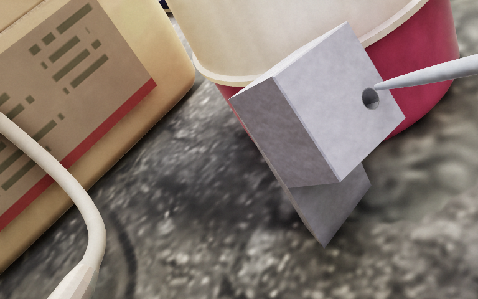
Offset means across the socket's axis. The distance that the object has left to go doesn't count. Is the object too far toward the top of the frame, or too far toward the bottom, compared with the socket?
Too far toward the top

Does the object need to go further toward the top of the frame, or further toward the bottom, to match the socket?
Further toward the bottom

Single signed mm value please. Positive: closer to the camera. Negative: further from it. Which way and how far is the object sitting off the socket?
-1.5

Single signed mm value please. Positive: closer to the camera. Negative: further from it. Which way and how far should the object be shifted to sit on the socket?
1.5

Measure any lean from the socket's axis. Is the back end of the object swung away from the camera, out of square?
Yes

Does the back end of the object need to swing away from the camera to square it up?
No

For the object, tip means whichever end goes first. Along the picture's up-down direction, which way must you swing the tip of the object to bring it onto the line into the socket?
Downward

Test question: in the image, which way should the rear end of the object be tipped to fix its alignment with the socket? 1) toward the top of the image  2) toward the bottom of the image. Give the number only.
1
